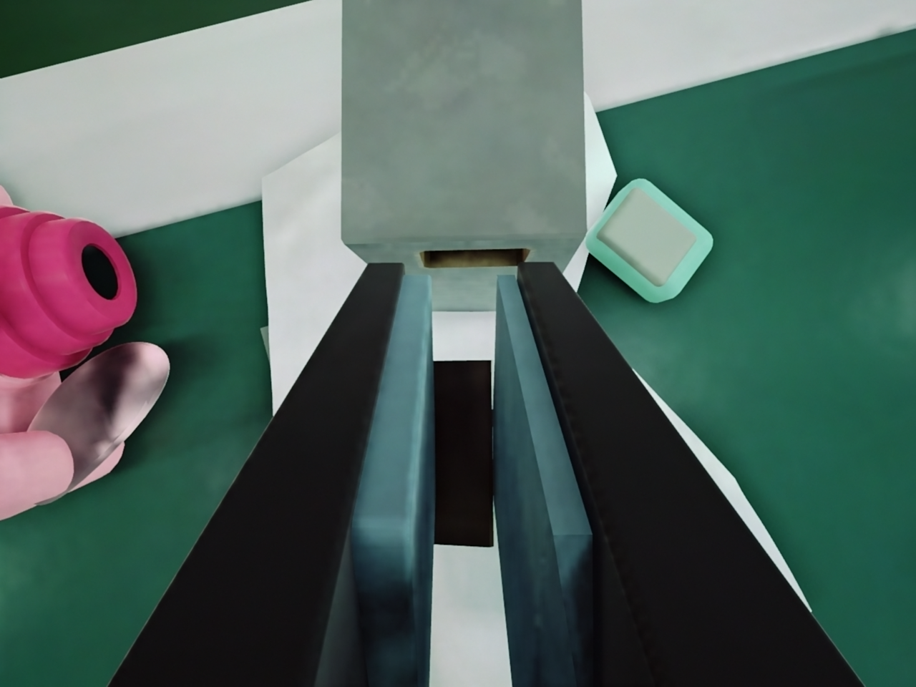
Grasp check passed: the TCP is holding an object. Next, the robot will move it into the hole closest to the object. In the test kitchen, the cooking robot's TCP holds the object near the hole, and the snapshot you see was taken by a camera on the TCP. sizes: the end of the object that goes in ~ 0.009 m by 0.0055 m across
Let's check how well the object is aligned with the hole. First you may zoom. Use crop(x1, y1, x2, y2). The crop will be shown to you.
crop(230, 190, 660, 620)
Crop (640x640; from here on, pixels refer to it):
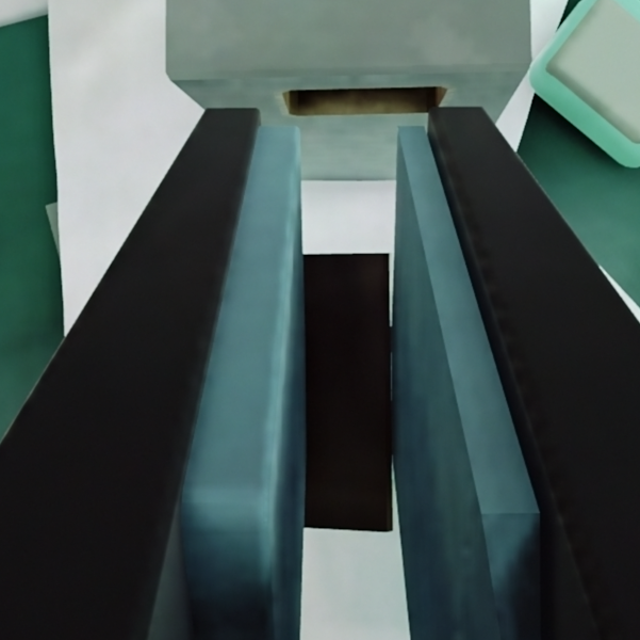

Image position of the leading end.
(341, 253)

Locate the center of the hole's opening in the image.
(363, 102)

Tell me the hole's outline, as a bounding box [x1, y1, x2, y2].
[273, 86, 448, 116]

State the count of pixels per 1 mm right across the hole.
11.3

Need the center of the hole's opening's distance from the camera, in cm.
7.4 cm

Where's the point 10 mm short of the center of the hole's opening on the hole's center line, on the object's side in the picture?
(364, 215)

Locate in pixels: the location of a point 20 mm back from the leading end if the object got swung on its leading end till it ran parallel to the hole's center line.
(343, 487)

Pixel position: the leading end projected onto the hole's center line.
(364, 253)

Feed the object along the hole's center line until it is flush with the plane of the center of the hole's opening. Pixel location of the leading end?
(340, 101)

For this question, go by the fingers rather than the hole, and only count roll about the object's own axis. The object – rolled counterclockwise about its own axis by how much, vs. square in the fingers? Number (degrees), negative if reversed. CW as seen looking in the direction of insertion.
12

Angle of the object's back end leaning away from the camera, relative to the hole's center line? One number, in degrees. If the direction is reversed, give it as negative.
1

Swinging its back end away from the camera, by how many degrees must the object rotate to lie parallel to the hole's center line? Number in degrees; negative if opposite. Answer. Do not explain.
-1

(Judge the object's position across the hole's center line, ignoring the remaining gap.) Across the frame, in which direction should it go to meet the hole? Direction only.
right

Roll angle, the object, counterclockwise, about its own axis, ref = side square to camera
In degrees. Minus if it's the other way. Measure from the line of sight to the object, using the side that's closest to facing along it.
11

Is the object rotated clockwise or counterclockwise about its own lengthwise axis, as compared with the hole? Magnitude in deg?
Counterclockwise, 7°

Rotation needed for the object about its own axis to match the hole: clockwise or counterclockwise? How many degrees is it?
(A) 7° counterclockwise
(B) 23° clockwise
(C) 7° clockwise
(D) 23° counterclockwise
C

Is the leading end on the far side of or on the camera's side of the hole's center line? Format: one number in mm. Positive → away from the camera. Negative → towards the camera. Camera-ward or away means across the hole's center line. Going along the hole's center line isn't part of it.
0

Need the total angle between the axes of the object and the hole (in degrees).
2°
